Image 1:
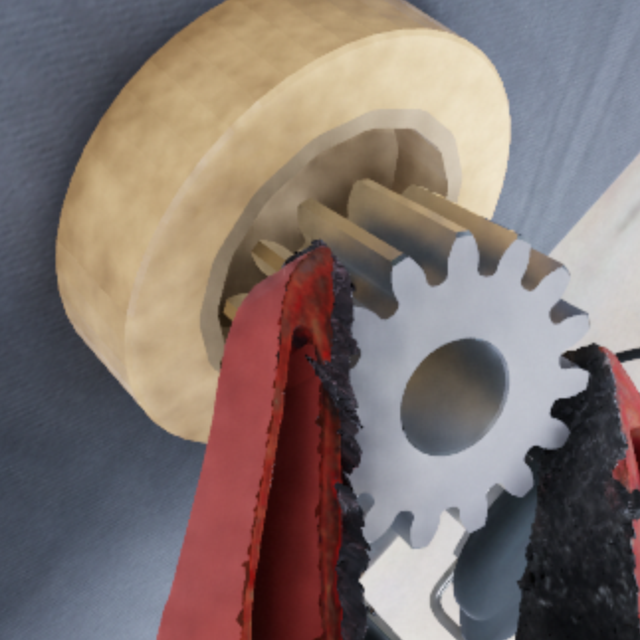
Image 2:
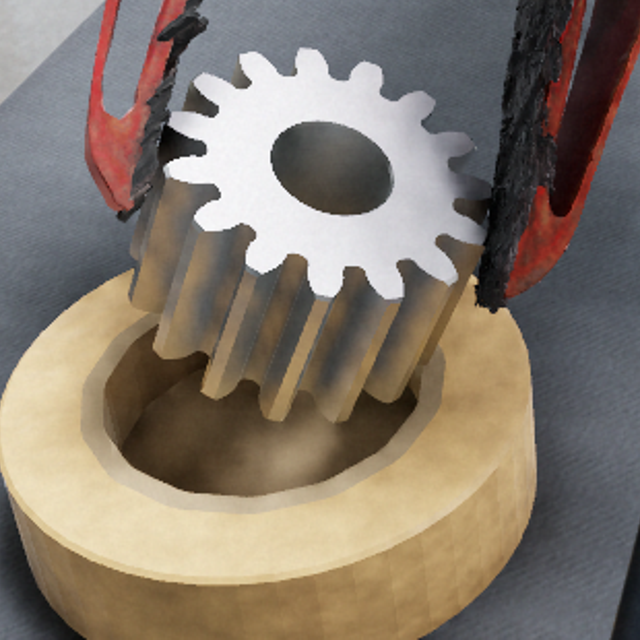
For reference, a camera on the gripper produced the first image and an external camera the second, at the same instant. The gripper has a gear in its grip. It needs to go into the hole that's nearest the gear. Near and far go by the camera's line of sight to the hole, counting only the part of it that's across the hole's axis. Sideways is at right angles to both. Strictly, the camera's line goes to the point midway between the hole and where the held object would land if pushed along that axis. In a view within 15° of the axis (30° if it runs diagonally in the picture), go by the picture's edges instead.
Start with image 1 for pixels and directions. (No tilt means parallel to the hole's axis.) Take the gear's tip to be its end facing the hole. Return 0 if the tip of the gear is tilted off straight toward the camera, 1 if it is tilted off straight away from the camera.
1
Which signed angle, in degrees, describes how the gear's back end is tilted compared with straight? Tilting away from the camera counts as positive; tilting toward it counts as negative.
-24°
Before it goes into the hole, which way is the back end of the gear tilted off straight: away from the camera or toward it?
The back end is tilted 24° toward the camera.
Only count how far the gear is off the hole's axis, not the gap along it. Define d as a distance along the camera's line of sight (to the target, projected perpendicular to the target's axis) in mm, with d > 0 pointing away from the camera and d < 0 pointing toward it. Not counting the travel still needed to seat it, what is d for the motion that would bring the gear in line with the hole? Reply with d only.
2
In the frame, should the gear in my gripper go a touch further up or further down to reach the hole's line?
up
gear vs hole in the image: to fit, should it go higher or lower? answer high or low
high
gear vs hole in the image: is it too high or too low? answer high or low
low
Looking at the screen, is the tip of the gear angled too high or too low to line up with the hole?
Too low
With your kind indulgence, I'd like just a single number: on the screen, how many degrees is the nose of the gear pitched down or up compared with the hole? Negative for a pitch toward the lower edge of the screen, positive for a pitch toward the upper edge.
-3°
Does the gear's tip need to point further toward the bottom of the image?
No
